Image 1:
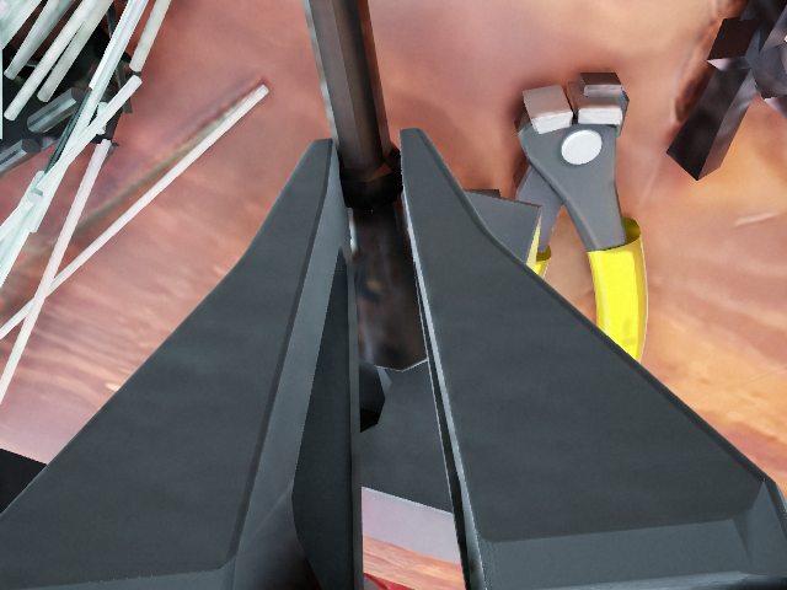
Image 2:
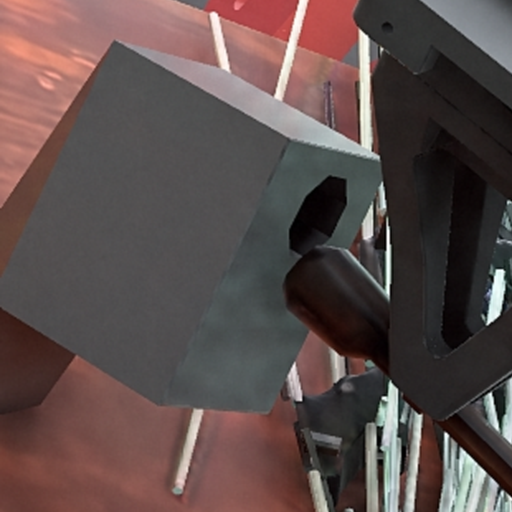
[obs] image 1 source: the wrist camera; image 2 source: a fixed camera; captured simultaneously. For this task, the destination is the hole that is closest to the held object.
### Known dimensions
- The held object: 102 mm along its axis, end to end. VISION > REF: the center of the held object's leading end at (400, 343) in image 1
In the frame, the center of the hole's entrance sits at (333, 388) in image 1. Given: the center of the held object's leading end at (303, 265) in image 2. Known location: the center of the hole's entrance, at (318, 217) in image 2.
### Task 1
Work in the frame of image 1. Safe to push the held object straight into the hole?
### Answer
No. Tilt the held object's tail end 18 degrees towards the camera, pivoting on its leading end. Shift the held object 13.6 mm left and 1.6 mm towards the camera. Then push it straight in.

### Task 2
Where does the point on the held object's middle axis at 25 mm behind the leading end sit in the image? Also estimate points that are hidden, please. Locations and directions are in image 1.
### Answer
(380, 237)

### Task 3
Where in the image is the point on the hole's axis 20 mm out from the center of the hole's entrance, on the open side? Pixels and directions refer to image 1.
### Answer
(315, 345)

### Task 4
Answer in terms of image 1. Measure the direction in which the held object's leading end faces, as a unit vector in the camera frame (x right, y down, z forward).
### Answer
[0.13, 0.68, 0.72]

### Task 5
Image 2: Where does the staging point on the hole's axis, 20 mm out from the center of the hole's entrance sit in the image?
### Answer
(391, 259)

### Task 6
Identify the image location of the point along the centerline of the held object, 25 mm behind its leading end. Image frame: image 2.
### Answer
(386, 347)

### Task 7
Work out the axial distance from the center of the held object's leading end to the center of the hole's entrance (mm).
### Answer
7.2

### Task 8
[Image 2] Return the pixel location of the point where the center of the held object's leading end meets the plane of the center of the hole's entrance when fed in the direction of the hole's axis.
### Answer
(277, 250)

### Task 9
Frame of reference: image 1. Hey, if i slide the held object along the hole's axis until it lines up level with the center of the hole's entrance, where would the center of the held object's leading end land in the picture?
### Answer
(403, 359)
